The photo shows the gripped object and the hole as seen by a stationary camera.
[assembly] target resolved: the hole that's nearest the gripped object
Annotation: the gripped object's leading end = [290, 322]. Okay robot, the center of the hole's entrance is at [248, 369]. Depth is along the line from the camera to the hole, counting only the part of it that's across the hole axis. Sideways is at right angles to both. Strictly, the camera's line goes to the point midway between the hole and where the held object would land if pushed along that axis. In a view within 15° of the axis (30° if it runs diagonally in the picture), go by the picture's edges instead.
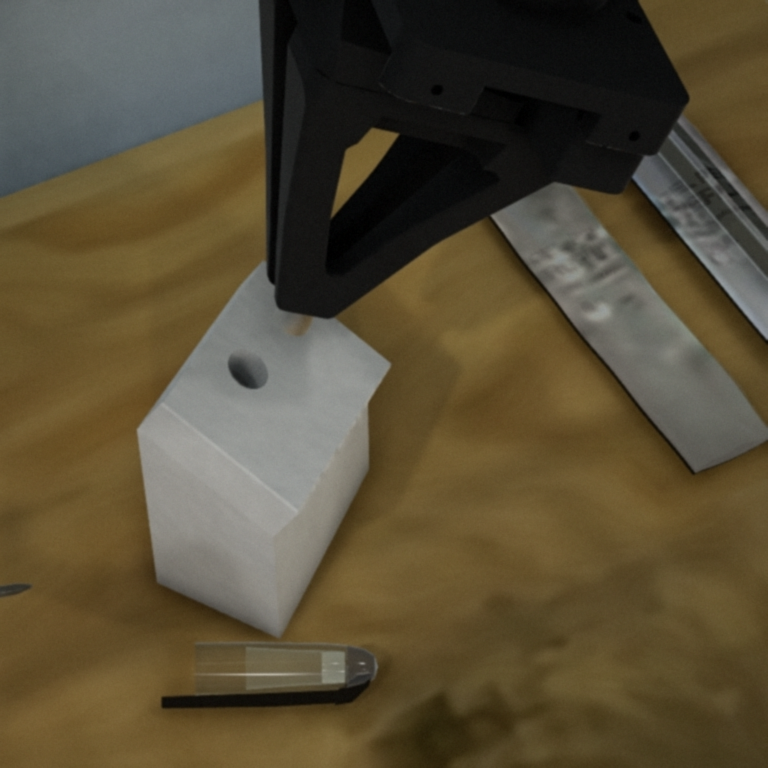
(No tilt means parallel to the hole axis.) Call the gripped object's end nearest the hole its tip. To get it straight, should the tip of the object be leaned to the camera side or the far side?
Lean it 9° to the far side.
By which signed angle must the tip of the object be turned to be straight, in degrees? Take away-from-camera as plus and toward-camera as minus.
+9°
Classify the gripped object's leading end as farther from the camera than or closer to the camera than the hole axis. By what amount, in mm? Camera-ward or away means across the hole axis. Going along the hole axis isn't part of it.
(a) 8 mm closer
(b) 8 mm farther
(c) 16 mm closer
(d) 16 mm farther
b
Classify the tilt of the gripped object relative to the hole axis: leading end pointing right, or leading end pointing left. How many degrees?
right, 12°
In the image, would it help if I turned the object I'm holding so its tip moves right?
No
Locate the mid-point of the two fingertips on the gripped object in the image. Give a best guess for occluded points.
[298, 298]
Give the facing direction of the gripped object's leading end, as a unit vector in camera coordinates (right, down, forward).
[-0.41, 0.70, 0.59]
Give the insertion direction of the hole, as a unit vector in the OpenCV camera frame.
[-0.51, 0.49, 0.71]
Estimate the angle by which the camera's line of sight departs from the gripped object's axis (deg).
54°
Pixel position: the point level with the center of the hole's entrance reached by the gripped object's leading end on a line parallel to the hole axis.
[263, 350]
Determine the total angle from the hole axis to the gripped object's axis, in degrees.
15°
